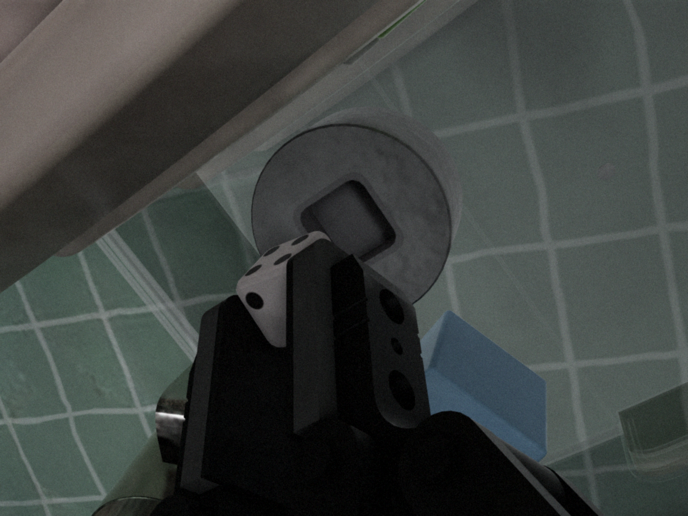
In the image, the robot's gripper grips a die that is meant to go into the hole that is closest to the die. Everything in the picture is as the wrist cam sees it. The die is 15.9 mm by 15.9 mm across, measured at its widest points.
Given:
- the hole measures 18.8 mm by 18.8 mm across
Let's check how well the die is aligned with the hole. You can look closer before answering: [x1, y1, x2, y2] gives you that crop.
[240, 130, 500, 390]
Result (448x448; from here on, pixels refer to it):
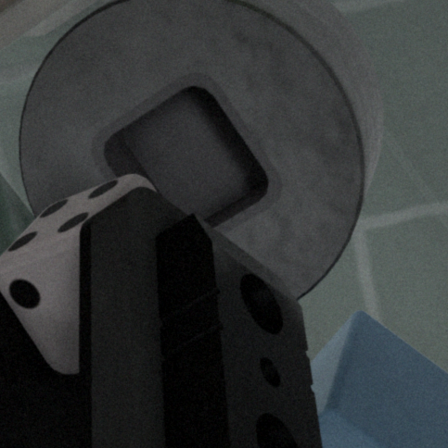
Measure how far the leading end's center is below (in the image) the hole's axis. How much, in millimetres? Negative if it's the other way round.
-2
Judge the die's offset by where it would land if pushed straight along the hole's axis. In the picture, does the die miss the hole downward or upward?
It misses upward in the picture.
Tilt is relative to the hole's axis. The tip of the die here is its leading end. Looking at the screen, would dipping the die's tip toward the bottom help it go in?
Yes
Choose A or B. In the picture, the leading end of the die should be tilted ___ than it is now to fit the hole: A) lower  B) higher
A
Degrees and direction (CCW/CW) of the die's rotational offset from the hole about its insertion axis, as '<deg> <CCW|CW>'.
7 CW
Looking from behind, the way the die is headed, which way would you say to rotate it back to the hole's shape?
Counterclockwise.
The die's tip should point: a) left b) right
a
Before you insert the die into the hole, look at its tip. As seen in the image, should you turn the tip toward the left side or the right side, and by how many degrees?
The left side, 8 degrees
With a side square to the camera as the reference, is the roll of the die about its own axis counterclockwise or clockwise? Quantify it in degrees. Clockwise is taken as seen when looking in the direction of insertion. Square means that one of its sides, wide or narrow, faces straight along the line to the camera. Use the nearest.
clockwise, 25°
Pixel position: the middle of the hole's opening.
(185, 168)
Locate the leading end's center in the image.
(129, 238)
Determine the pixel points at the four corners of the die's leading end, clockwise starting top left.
(46, 202), (147, 162), (214, 275), (112, 307)
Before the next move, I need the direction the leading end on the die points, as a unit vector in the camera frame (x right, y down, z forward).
[0.38, -0.49, 0.79]
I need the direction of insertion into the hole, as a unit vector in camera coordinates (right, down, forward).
[0.25, -0.35, 0.90]
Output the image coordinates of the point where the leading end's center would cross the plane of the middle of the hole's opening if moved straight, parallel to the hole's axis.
(193, 158)
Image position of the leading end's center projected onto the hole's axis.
(119, 249)
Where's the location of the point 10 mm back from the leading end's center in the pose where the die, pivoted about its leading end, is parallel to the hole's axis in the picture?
(102, 271)
